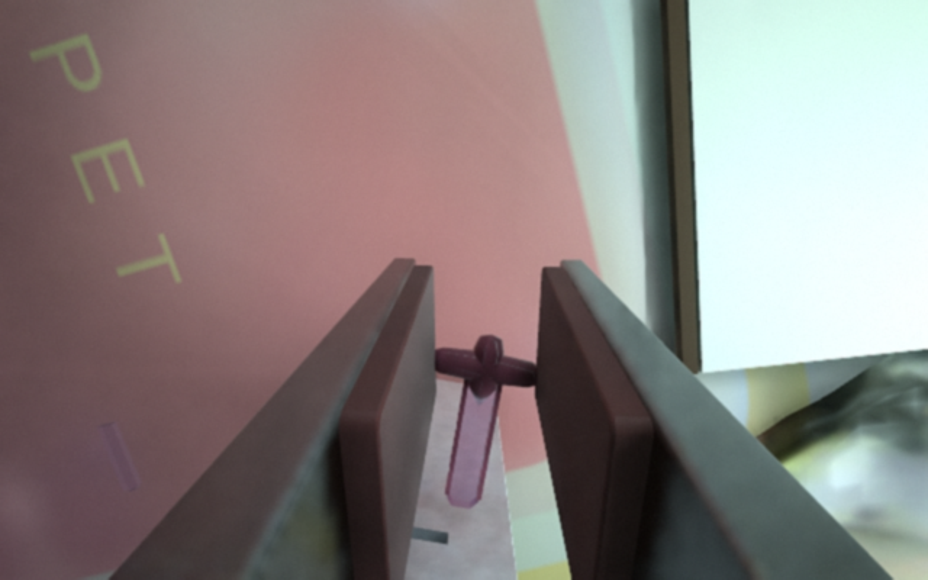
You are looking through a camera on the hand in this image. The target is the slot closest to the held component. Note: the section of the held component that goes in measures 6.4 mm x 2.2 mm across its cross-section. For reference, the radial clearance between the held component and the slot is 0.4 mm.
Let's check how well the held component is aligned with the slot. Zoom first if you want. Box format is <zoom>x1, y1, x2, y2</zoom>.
<zoom>330, 320, 590, 580</zoom>
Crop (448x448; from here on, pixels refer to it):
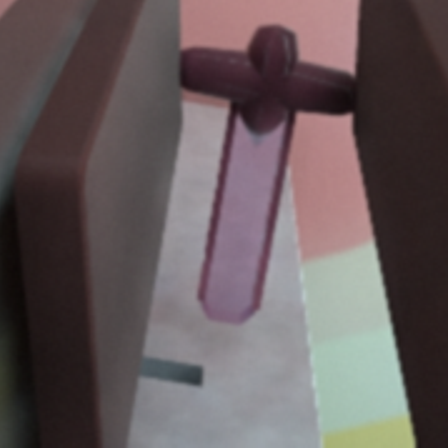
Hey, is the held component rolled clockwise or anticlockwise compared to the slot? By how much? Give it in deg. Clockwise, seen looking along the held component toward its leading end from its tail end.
0°
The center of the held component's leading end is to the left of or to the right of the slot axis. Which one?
Right
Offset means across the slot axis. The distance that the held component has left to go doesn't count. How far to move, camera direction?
3.8 mm toward the camera.
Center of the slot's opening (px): (167, 370)
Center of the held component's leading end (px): (225, 316)
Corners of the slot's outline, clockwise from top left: (134, 354), (203, 366), (202, 386), (130, 374)
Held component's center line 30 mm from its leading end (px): (275, 37)
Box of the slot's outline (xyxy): [130, 354, 203, 386]
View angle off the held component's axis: 56°
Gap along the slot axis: 4.5 mm
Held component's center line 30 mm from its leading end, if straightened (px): (278, 37)
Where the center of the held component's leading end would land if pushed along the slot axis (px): (217, 355)
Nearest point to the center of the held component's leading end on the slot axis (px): (174, 330)
